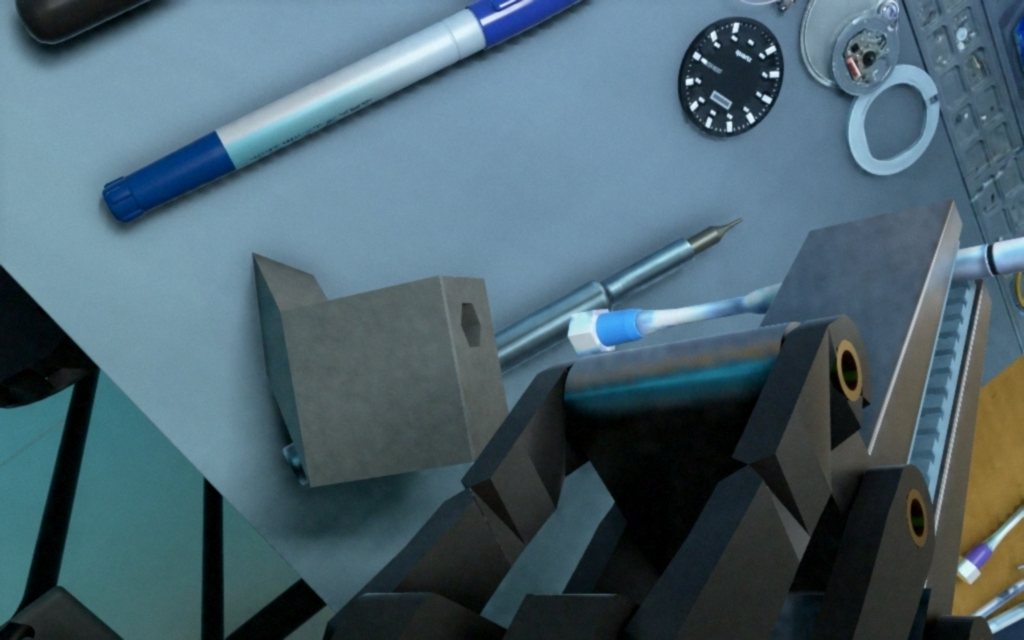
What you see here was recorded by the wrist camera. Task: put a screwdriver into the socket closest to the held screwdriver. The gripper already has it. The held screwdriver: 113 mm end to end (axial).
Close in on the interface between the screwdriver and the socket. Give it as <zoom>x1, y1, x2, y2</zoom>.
<zoom>370, 170, 770, 570</zoom>
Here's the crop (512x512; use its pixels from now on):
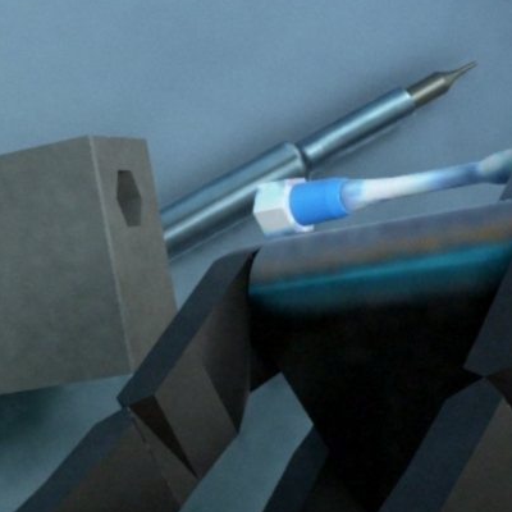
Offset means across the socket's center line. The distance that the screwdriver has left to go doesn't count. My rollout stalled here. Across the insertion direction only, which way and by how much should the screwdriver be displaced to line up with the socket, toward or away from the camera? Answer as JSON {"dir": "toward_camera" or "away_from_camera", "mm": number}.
{"dir": "toward_camera", "mm": 1.6}
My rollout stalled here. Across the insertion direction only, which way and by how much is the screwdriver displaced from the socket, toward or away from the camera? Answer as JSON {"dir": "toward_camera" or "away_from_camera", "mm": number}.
{"dir": "away_from_camera", "mm": 1.6}
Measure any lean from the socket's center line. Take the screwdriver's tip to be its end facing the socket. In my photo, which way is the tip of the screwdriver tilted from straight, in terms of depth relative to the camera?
Away from the camera
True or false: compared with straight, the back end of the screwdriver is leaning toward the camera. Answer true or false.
true
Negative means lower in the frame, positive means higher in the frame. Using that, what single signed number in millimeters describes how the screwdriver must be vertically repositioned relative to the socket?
+6.2 mm
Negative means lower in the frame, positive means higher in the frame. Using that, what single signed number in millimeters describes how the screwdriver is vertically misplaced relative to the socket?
-6.2 mm
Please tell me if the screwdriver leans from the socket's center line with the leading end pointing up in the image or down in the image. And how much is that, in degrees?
0°
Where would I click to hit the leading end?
[269, 210]
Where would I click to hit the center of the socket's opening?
[129, 198]
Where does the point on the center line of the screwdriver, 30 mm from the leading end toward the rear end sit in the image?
[441, 179]
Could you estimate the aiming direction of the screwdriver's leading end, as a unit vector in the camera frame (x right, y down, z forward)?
[-0.77, 0.16, 0.62]
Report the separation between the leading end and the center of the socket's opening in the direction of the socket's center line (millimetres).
22.0 mm
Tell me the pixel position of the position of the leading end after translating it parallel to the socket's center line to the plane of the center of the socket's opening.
[140, 235]
